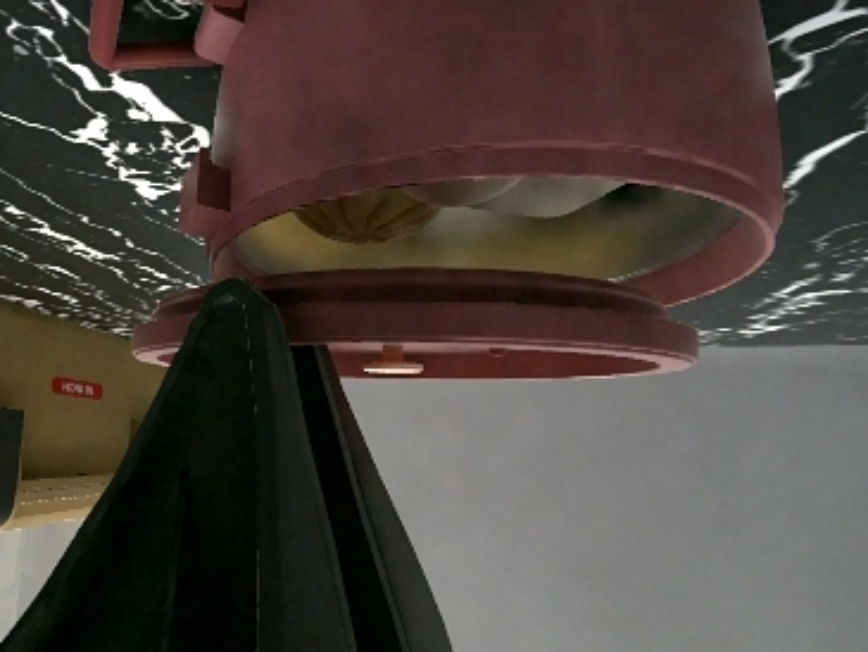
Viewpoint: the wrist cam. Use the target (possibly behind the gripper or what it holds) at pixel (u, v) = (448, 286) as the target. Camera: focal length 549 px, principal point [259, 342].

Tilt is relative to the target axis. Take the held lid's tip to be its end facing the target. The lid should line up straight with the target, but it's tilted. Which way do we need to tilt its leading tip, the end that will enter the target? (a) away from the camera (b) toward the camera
a
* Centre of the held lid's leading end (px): [384, 321]
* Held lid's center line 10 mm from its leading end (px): [383, 354]
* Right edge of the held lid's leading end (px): [643, 319]
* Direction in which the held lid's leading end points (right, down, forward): [0.03, -0.99, 0.10]
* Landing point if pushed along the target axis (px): [384, 285]
